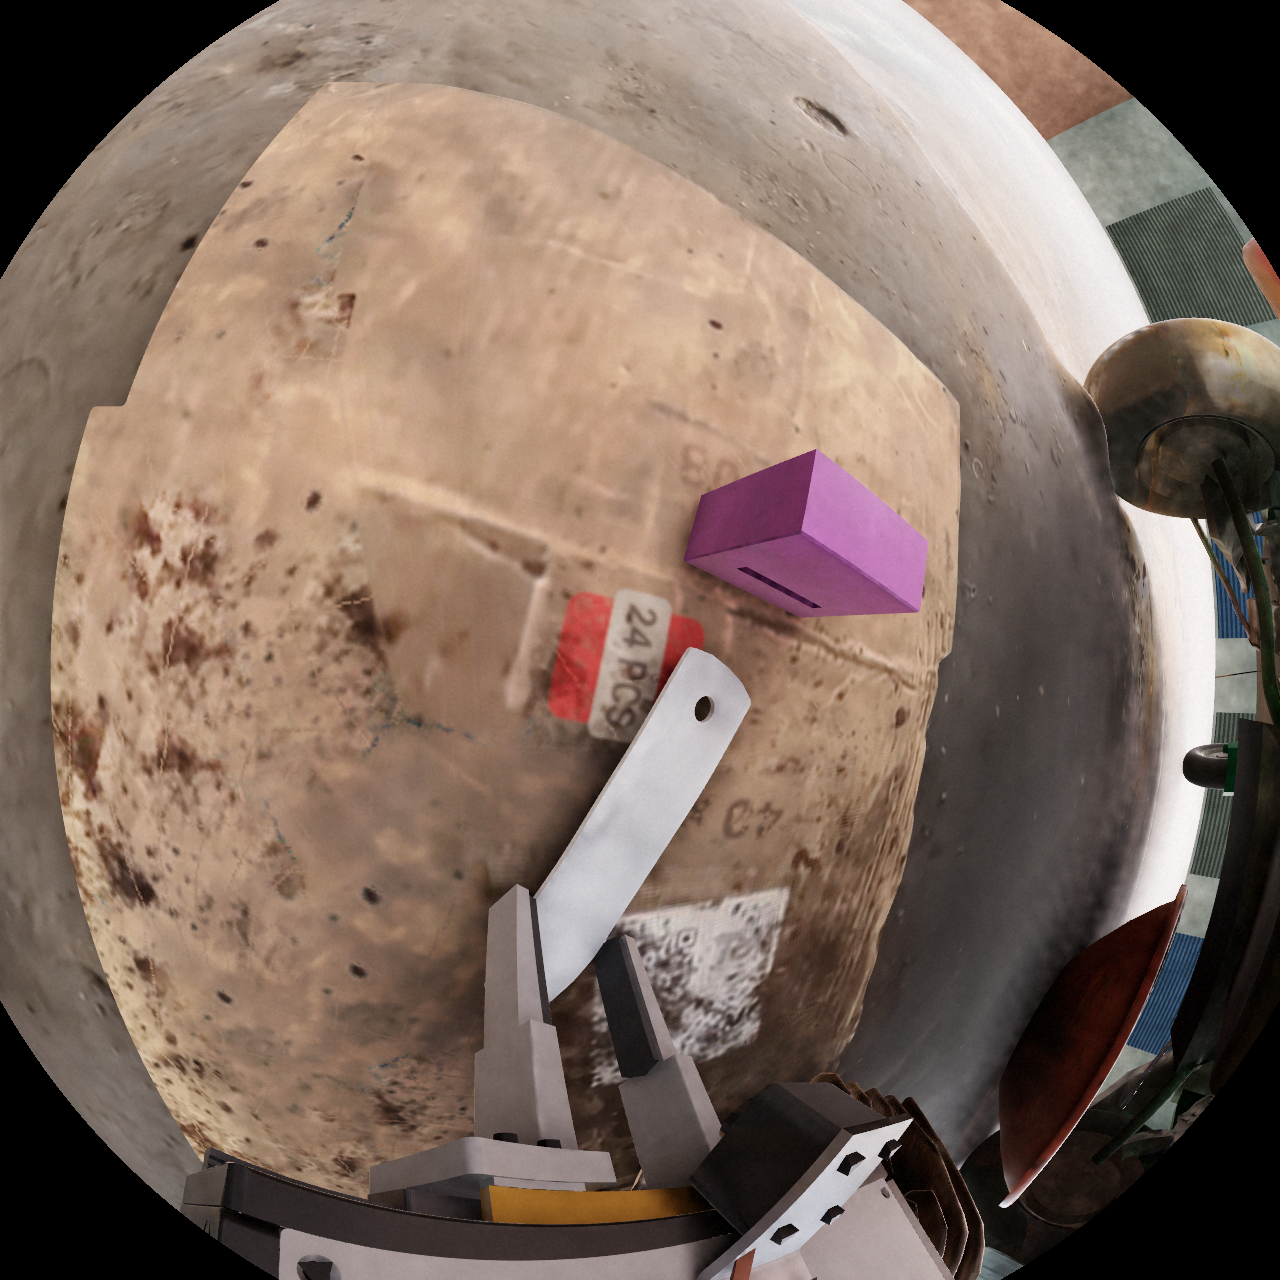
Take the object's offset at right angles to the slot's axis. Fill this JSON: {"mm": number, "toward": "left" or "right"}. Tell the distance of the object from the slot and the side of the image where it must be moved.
{"mm": 10.7, "toward": "right"}
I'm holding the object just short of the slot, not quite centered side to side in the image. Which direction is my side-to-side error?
Leftward.
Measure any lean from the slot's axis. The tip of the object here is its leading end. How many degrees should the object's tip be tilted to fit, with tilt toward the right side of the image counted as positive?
-14°
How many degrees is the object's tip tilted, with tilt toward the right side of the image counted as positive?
14°
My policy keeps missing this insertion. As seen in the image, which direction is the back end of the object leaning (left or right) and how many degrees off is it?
Left, 14 degrees
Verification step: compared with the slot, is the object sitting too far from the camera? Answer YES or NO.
NO
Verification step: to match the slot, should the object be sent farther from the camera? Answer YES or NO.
YES
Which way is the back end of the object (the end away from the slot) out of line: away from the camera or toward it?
Toward it
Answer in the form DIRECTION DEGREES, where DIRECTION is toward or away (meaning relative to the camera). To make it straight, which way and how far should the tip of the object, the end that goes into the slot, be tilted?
toward 11
